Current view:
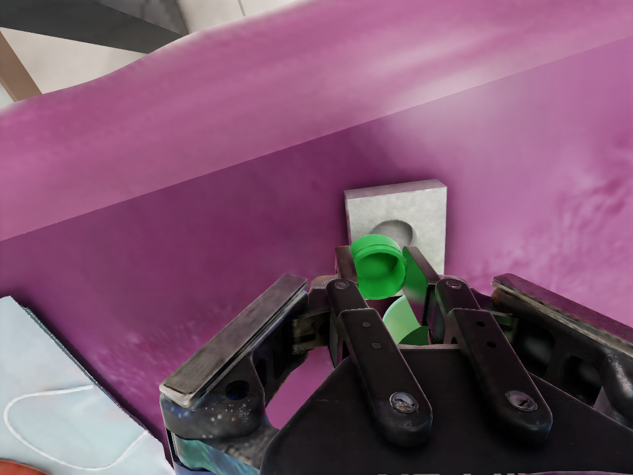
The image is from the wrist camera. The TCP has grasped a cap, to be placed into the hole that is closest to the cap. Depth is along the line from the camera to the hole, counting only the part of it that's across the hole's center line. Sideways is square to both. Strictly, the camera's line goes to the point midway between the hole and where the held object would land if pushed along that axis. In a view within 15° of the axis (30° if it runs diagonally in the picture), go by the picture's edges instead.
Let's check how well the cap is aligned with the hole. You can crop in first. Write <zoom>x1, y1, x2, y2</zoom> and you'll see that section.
<zoom>290, 160, 480, 350</zoom>
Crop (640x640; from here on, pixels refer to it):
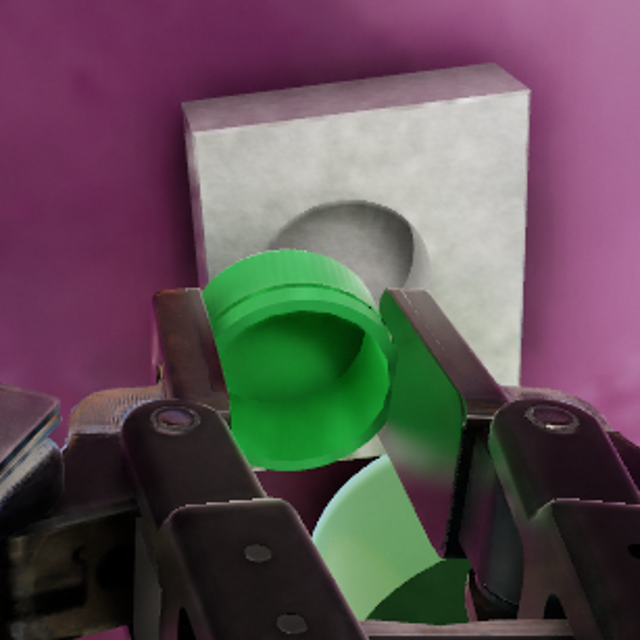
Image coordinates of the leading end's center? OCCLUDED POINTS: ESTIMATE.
x=278, y=326
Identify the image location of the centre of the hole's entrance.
x=341, y=282
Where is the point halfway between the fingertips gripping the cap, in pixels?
x=284, y=347
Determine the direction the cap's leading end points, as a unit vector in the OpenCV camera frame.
[-0.01, -0.49, 0.87]
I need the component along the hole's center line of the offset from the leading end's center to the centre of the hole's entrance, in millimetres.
18.2 mm
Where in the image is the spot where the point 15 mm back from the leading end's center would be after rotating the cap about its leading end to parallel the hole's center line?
x=297, y=376
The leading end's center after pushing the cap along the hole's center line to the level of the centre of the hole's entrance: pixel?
x=259, y=275
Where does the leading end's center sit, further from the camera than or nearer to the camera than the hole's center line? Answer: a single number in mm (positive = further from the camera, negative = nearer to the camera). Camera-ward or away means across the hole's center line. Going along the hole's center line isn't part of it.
-7.4
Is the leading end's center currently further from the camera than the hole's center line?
no
